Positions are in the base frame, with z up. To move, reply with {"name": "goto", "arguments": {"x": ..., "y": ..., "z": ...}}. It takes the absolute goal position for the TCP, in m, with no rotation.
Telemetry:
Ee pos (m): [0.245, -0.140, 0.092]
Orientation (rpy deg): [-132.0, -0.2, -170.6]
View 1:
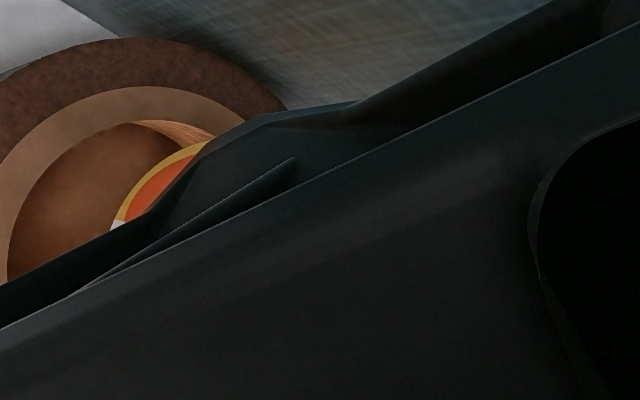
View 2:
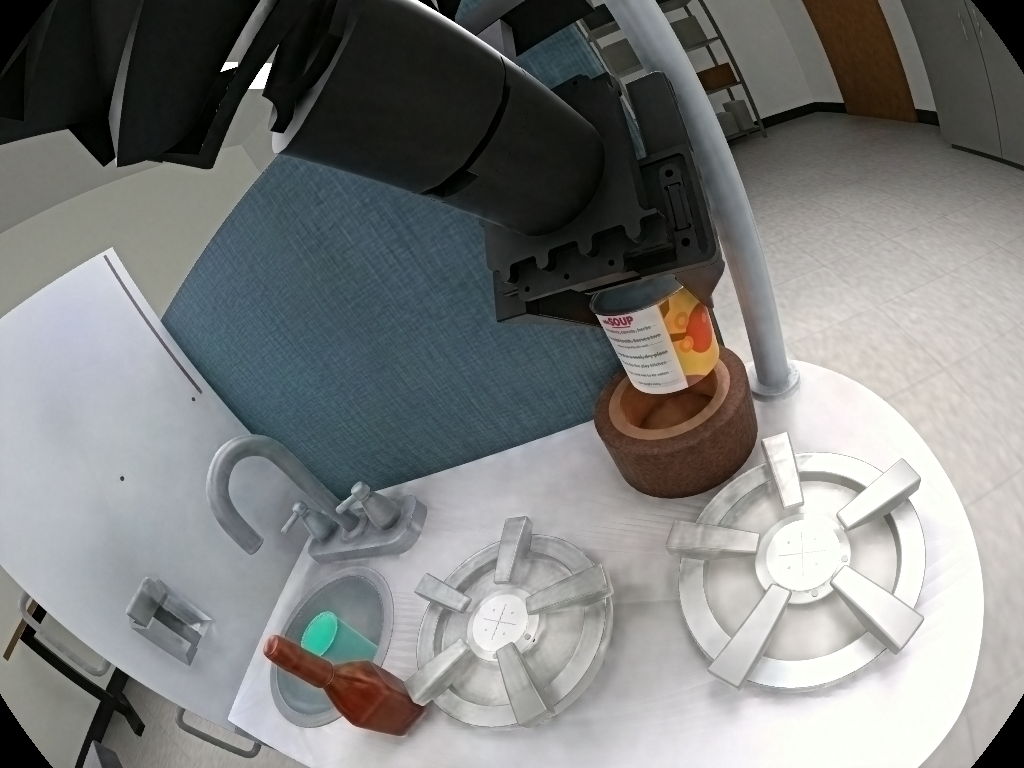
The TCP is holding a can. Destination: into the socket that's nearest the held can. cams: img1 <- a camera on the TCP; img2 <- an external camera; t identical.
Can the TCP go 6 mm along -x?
{"name": "goto", "arguments": {"x": 0.239, "y": -0.140, "z": 0.092}}
